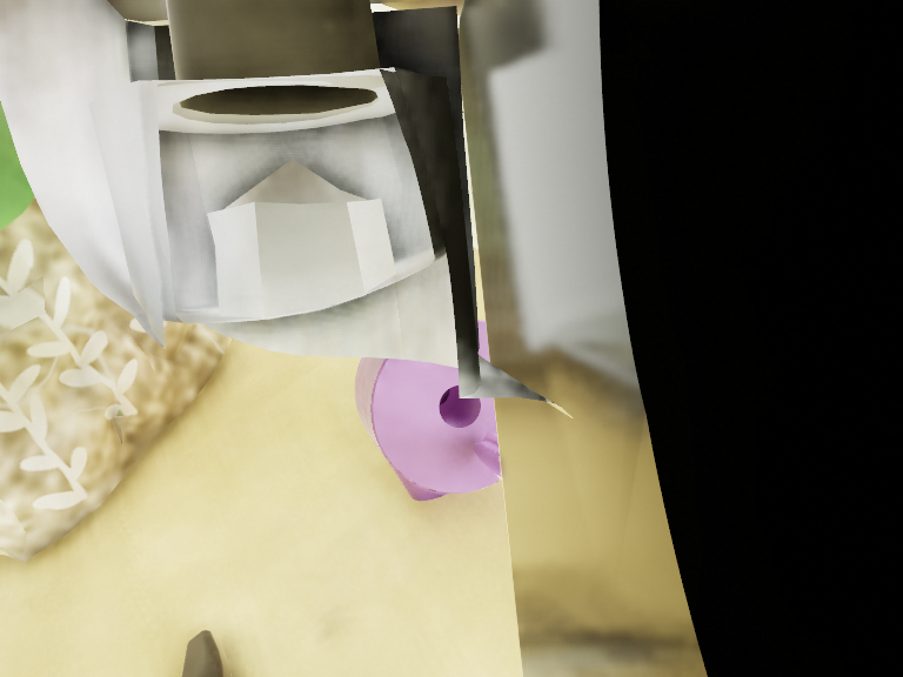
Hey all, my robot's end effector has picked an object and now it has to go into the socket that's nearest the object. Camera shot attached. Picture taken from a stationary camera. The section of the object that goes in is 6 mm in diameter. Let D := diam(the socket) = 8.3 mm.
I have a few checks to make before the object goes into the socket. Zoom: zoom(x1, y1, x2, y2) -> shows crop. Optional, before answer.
zoom(420, 350, 590, 520)
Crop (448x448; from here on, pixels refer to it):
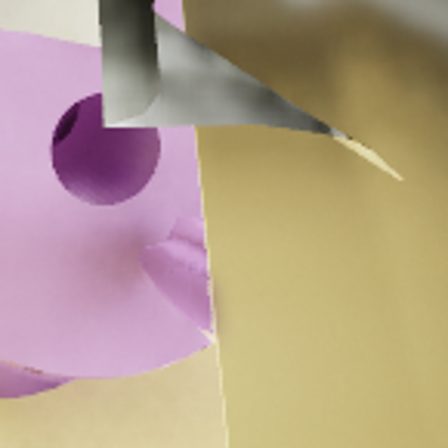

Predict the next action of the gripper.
Swing the object's rear end 6° right and 5° down in the image, pivoting on its leading end. Shift the object 4.5 mm left and 7.4 mm up in the image. Then push it straight in.

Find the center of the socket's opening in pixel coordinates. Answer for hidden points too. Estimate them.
(106, 149)

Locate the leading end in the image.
(172, 252)

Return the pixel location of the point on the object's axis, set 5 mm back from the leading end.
(184, 260)

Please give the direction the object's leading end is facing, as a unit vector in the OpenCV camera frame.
[-0.12, 0.02, 0.99]

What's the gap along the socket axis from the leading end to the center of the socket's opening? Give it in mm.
2.2 mm

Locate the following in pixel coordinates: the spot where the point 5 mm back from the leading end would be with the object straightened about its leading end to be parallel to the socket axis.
(191, 265)

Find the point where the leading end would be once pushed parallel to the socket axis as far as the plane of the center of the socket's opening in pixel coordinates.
(164, 246)

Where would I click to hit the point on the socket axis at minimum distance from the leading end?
(113, 153)
